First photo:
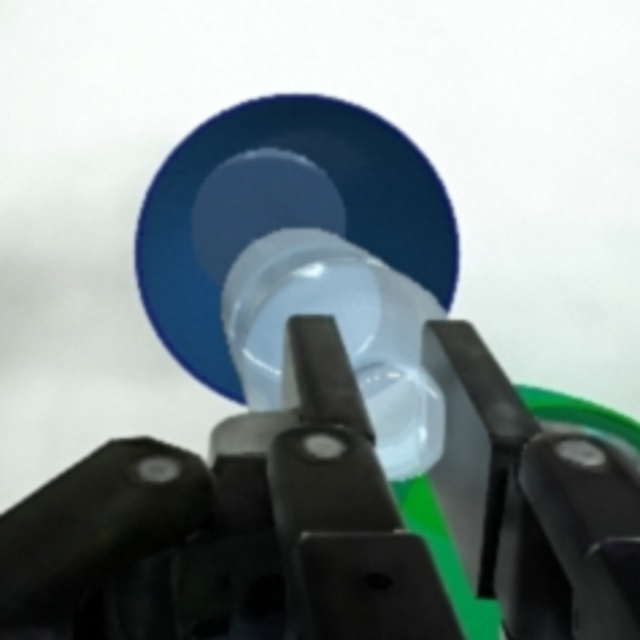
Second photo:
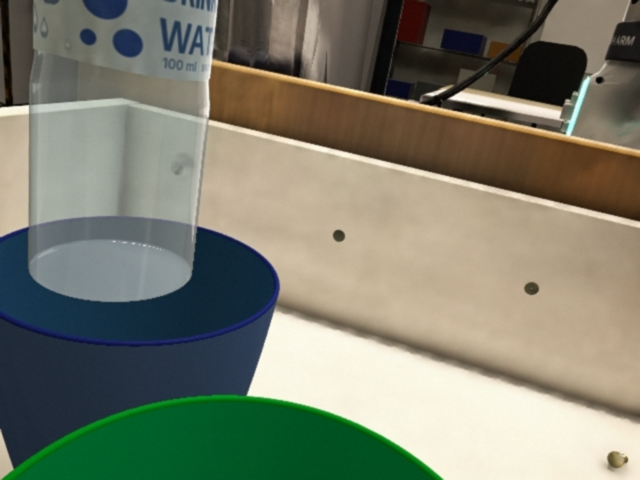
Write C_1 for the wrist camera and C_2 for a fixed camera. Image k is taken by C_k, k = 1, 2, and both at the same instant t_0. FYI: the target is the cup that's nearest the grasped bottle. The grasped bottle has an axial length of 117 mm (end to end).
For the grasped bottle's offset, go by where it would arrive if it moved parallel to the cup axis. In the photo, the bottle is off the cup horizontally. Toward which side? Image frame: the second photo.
The left side

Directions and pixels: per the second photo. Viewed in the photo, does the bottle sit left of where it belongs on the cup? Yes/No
Yes

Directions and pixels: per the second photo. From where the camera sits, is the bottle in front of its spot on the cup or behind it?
in front

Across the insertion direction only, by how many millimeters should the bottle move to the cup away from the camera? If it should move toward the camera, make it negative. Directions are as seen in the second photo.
+10.5 mm
